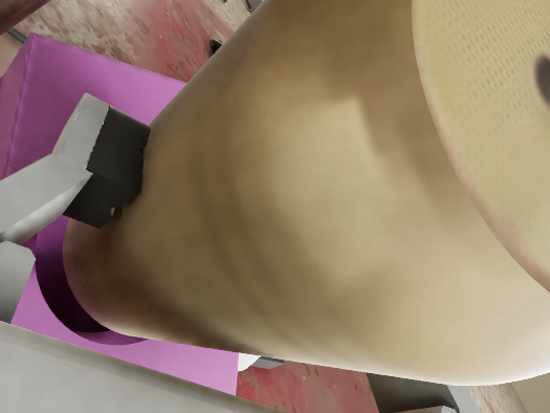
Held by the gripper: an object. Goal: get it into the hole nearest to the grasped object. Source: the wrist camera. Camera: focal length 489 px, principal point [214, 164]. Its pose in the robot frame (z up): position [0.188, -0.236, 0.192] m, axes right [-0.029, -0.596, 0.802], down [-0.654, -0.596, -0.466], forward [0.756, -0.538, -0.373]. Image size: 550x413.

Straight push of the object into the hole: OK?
No. Swing the object's rear end 8° toward the bottom of the picture and 4° away from the viewer, pivoting on its leading end. Shift the object 3.4 mm toward the viewer. Then push it straight in.
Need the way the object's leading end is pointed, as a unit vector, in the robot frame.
[0.46, -0.33, -0.83]
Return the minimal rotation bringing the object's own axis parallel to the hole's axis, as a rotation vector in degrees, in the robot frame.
[5, -5, 5]
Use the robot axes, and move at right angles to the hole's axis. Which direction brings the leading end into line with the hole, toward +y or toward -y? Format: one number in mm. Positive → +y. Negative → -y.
2.8
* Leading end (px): [146, 250]
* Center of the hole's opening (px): [128, 250]
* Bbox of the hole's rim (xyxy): [34, 161, 205, 345]
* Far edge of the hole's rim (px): [206, 253]
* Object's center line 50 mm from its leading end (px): [217, 224]
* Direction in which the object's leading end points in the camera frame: [-0.48, 0.28, 0.83]
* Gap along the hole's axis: 7.0 mm
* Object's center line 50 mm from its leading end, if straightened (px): [229, 252]
